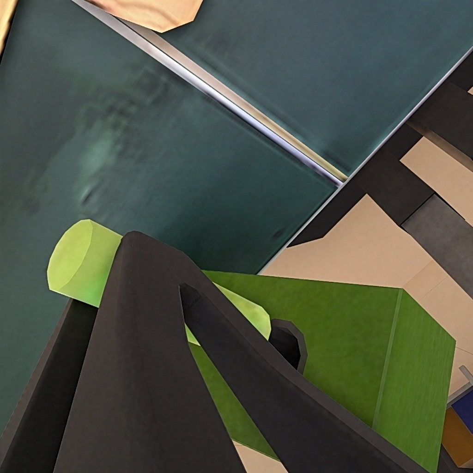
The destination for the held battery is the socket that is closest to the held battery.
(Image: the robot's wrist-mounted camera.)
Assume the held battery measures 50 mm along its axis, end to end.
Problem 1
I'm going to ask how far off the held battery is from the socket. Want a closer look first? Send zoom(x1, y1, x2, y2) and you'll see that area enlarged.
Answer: zoom(200, 260, 340, 400)
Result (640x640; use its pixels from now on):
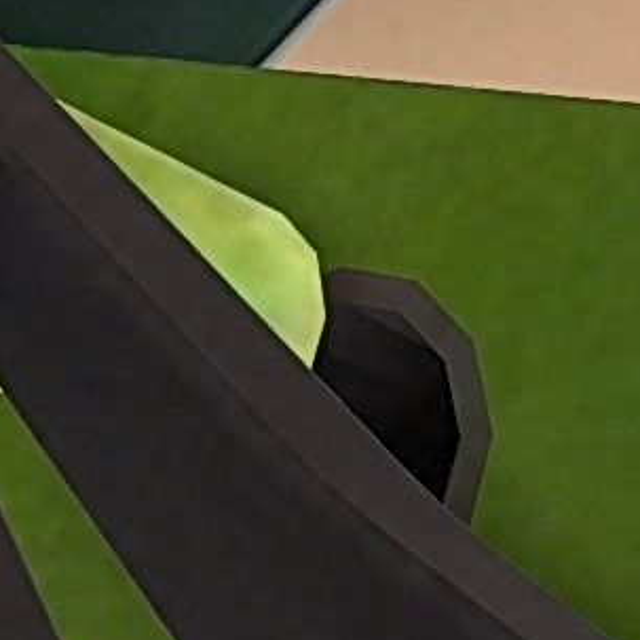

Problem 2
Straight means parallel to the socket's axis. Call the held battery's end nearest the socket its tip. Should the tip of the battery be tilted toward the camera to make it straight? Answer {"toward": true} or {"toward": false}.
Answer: {"toward": false}

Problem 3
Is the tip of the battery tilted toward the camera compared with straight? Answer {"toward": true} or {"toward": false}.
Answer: {"toward": true}

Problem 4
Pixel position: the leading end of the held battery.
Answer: x=235, y=338

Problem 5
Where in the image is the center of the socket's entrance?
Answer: x=329, y=446

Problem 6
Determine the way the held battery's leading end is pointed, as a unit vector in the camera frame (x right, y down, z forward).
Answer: [0.67, 0.42, 0.60]

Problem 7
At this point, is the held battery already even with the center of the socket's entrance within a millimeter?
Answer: No

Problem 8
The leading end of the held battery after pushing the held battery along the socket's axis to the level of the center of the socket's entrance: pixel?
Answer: x=349, y=393
